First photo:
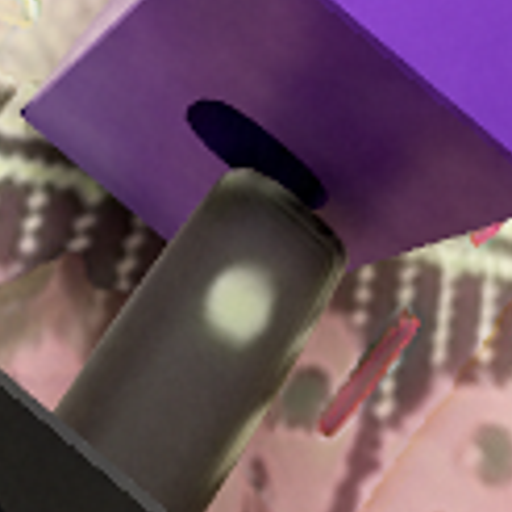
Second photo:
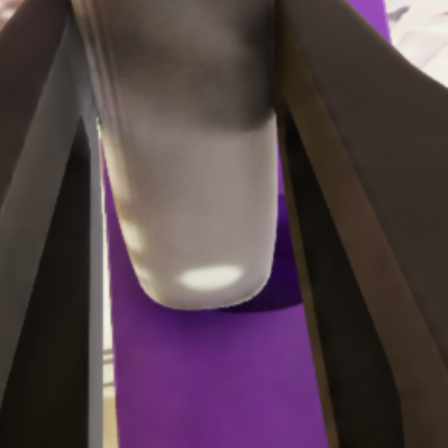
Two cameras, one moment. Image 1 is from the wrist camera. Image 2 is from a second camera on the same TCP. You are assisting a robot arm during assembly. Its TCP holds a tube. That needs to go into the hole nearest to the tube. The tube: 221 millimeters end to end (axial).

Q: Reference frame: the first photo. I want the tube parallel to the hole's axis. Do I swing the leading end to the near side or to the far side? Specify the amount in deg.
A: 1° to the far side

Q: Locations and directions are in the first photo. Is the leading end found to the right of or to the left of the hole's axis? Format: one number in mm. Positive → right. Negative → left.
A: +7.1
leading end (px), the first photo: [288, 212]
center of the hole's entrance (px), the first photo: [255, 156]
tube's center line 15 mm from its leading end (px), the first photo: [218, 321]
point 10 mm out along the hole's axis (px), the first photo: [209, 224]
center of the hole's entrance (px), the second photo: [253, 252]
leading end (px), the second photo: [203, 258]
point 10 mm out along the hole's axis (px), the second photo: [253, 226]
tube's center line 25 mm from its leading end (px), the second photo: [195, 183]
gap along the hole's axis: 3.2 mm
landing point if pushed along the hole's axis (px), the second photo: [204, 266]
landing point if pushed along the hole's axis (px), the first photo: [301, 190]

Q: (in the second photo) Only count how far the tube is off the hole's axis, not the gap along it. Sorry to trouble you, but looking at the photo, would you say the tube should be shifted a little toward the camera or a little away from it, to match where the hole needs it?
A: away

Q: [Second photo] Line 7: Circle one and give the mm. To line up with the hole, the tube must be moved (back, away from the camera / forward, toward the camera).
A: Back, away from the camera, 1.5 mm
